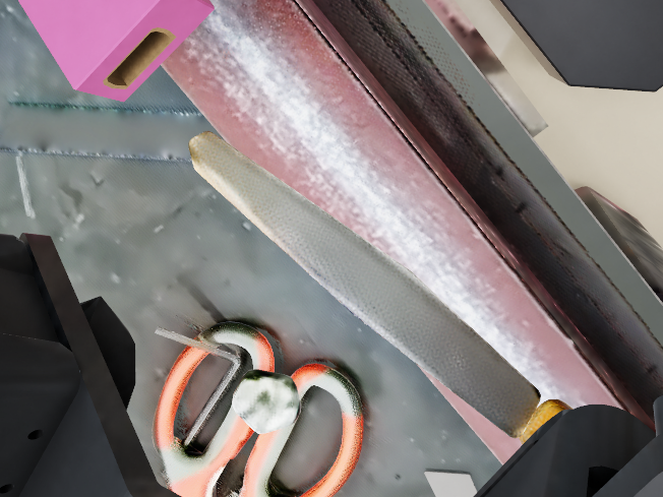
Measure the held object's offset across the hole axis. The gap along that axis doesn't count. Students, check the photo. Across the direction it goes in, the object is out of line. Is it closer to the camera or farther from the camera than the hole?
Farther
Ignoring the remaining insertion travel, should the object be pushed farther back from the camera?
No.
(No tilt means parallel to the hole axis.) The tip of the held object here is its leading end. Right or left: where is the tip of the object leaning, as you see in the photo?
left
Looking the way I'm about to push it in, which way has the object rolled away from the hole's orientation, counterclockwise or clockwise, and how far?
Clockwise, 10.2°.
